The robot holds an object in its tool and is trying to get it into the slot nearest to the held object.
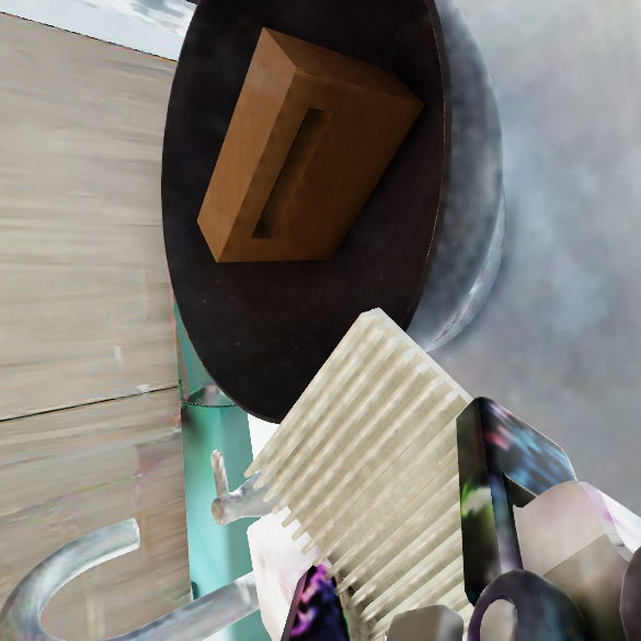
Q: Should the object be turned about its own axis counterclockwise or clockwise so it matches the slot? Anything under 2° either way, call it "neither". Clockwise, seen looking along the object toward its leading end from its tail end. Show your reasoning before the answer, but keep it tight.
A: Across its leading end, its midline runs from (253,467) to (369,310)
Matched to the slot, that would run from (267,458) to (356,315)
So it's rolled about 10° clockwise
So: Counterclockwise
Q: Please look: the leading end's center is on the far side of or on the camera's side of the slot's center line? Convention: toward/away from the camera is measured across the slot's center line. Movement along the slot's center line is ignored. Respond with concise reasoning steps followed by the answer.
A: Leading end at (305,397), slot at (288,180)
Gap along the axis ≈ 86.2 mm
Pushed straight in, it lands at (191,170)
Its miss has a component of 55.8 px towards the camera
Scale that way ≈ 2.18 px/mm
Offset = 55.8 / 2.18 = 25.6 mm
So: Camera's side
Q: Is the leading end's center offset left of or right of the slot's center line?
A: Left
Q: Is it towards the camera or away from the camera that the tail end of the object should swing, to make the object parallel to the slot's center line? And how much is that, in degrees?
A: Towards, 7°
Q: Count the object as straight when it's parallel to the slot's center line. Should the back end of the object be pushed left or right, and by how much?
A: Left, 13°
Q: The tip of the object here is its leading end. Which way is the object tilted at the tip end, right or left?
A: Left
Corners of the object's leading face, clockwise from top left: (360,313), (379,307), (264,461), (242,474)
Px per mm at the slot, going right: 2.6
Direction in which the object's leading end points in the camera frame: [-0.67, -0.66, 0.34]
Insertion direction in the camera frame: [-0.47, -0.74, 0.47]
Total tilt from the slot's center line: 15°
